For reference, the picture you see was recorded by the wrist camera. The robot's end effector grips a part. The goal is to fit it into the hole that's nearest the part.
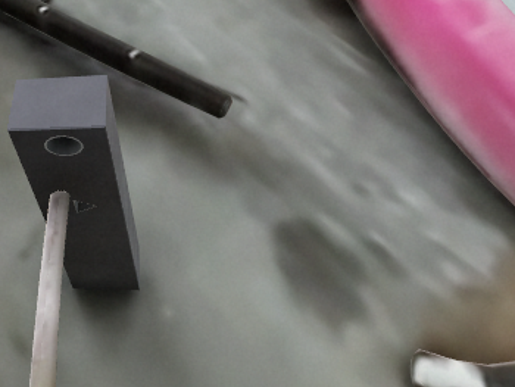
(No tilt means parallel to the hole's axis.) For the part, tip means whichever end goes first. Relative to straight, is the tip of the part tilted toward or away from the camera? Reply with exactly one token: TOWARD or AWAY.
TOWARD
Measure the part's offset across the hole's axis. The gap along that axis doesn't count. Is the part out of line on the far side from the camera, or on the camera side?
On the far side from the camera, 9.6 mm.
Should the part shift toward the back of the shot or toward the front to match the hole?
Toward the front
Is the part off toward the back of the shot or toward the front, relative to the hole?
Toward the back
